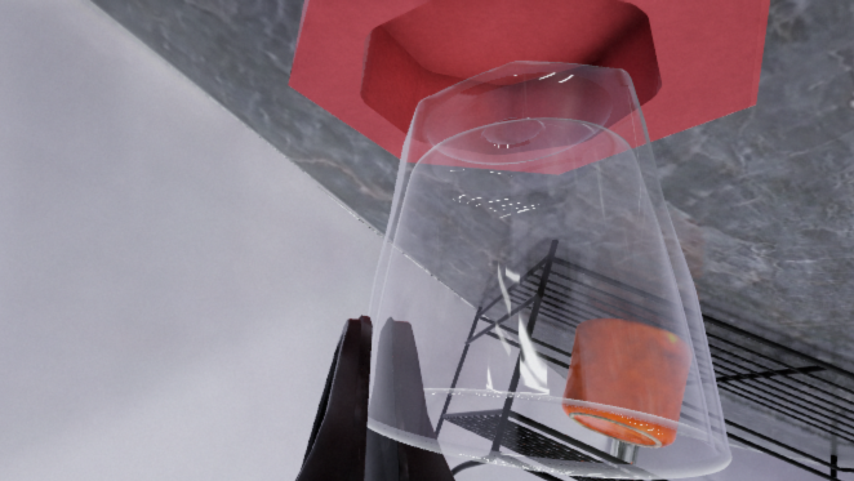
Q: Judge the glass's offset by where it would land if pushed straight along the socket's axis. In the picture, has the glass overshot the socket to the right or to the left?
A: It has overshot to the right.

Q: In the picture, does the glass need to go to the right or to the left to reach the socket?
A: It needs to go to the left.

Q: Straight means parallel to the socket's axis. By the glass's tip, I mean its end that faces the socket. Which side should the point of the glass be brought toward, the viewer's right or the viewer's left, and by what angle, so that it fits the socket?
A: The viewer's right, 8°

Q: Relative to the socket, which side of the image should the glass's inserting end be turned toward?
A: Right

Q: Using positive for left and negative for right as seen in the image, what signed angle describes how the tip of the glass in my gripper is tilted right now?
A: 8°

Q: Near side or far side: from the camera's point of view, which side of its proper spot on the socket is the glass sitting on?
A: Far side
